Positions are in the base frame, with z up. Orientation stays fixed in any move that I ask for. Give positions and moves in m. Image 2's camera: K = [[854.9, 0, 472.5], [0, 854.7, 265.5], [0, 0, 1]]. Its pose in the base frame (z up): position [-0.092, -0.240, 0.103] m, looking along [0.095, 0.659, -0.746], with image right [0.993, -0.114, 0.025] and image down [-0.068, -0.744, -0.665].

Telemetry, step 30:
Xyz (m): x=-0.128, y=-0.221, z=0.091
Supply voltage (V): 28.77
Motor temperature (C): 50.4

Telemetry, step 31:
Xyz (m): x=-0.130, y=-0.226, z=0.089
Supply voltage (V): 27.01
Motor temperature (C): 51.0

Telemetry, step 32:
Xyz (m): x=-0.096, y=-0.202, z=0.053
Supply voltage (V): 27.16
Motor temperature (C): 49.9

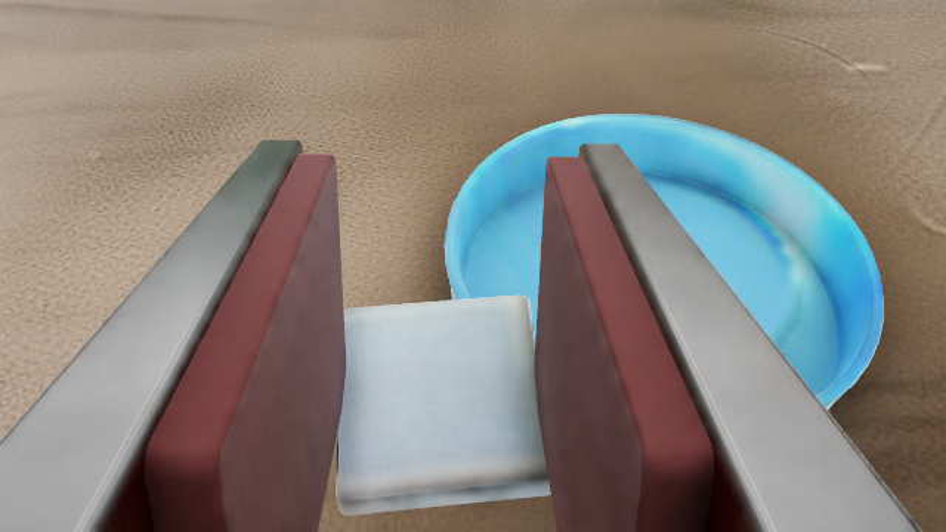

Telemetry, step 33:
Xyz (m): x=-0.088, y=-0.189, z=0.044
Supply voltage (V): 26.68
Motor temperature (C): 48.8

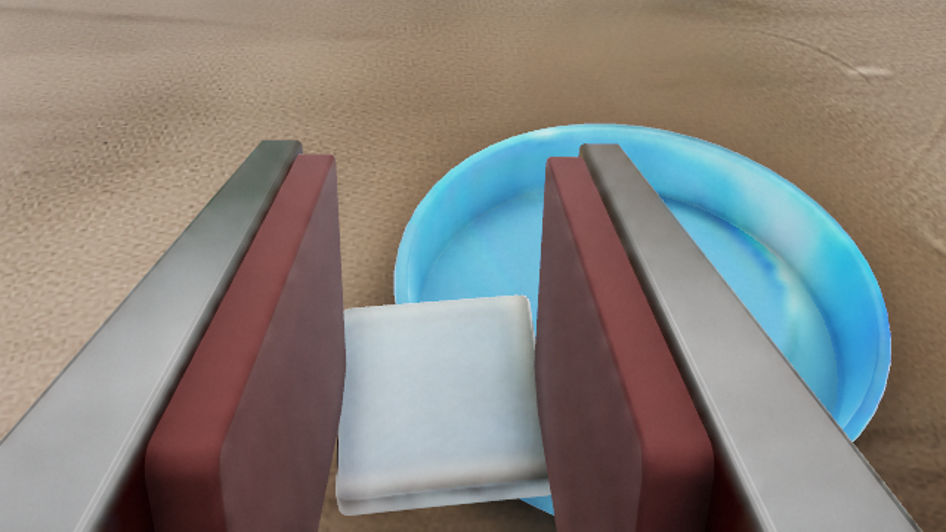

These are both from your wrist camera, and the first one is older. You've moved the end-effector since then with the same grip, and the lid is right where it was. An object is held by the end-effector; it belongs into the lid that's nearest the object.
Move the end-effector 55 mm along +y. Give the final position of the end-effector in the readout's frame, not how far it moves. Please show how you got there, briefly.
Now at x=-0.088, y=-0.189, z=0.044
Move by x=0.000, y=0.055, z=0.000
x: -0.088 + 0.000 = -0.088
y: -0.189 + 0.055 = -0.134
z: 0.044 + 0.000 = 0.044
Answer: x=-0.088, y=-0.134, z=0.044
